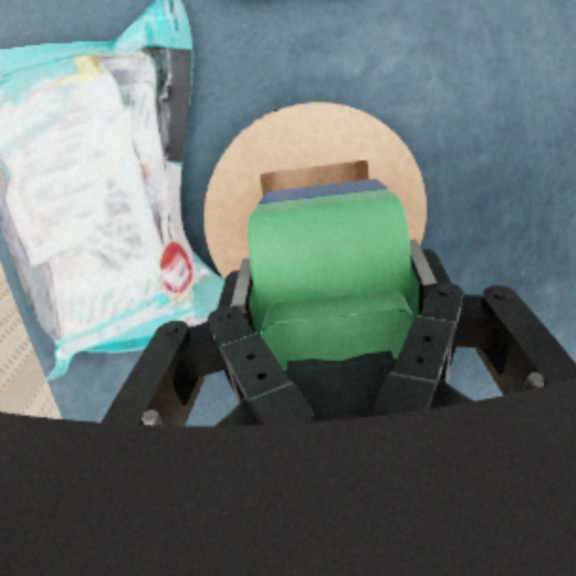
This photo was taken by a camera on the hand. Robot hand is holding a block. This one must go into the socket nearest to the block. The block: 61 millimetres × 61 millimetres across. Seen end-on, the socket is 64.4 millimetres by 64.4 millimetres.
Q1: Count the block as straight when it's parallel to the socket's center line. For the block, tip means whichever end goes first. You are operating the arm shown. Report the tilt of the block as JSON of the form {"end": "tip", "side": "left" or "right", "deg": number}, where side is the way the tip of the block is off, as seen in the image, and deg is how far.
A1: {"end": "tip", "side": "right", "deg": 9.4}
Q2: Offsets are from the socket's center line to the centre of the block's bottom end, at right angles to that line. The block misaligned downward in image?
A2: Yes
